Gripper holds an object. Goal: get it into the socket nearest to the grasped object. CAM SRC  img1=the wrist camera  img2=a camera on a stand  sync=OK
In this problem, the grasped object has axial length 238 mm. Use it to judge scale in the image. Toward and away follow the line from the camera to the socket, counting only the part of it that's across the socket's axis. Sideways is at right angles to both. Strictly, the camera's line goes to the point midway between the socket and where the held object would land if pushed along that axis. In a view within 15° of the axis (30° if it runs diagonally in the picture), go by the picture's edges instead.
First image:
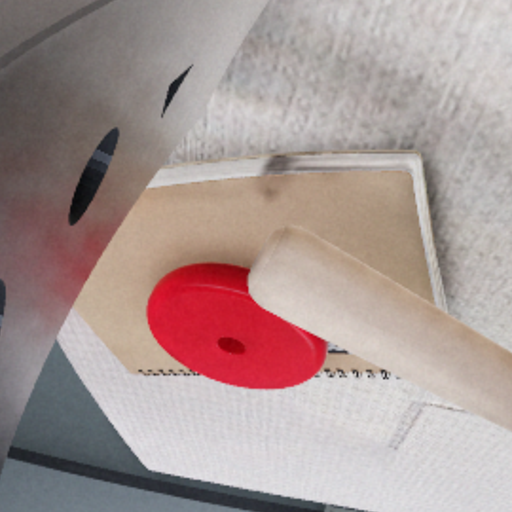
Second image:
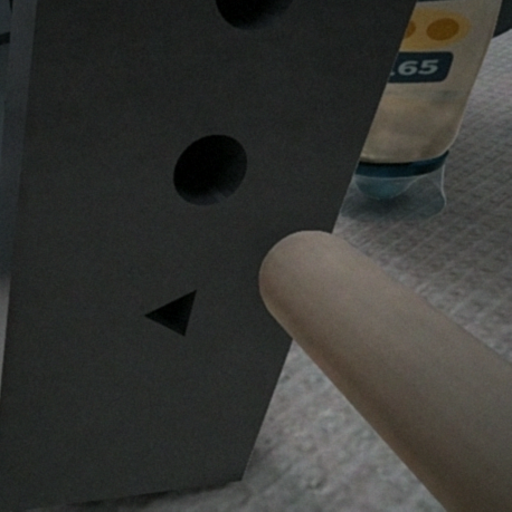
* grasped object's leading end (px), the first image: (259, 254)
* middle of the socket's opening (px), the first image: (93, 176)
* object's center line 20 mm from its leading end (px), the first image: (356, 305)
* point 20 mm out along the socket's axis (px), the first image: (195, 223)
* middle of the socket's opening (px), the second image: (210, 171)
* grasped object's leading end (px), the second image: (291, 263)
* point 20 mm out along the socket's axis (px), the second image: (260, 217)
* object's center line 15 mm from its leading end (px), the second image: (356, 320)
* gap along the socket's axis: 32 mm
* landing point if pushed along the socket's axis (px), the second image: (203, 177)
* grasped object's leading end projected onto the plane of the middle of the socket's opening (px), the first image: (95, 178)
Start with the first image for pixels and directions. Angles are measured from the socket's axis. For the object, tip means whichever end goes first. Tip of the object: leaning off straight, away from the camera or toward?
Away
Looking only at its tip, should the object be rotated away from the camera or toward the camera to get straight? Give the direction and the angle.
Toward the camera, 2.0°
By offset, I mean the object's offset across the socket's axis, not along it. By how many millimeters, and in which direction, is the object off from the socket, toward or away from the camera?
2 mm away from the camera
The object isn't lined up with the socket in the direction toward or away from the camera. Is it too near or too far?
Too far
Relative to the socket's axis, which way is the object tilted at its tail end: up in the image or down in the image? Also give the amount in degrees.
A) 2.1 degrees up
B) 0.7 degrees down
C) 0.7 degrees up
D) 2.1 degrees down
D
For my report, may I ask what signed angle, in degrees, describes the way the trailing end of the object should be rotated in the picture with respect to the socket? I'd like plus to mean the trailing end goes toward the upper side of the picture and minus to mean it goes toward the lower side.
+2.1°
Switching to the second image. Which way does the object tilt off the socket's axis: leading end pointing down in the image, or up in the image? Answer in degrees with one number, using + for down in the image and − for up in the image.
2.1
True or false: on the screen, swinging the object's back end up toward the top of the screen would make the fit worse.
True
